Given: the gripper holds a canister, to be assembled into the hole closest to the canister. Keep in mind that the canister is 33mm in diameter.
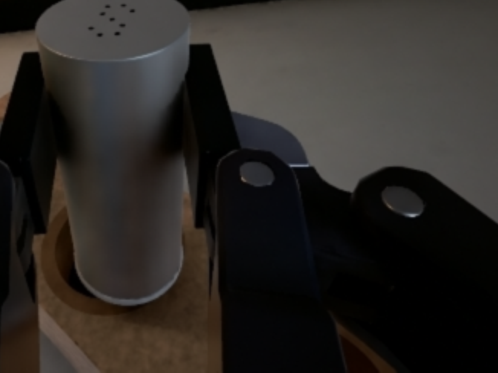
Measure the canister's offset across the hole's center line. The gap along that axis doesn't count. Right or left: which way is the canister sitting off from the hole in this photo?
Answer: right
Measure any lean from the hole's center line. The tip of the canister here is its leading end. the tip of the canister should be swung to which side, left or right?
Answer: right
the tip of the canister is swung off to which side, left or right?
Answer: left
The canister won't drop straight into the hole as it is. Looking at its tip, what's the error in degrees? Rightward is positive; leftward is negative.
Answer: -5°
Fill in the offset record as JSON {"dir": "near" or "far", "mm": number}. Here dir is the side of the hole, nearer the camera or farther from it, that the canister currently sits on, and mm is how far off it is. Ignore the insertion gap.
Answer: {"dir": "near", "mm": 10.3}
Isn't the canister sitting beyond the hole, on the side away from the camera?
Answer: No
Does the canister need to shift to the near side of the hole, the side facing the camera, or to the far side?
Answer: far
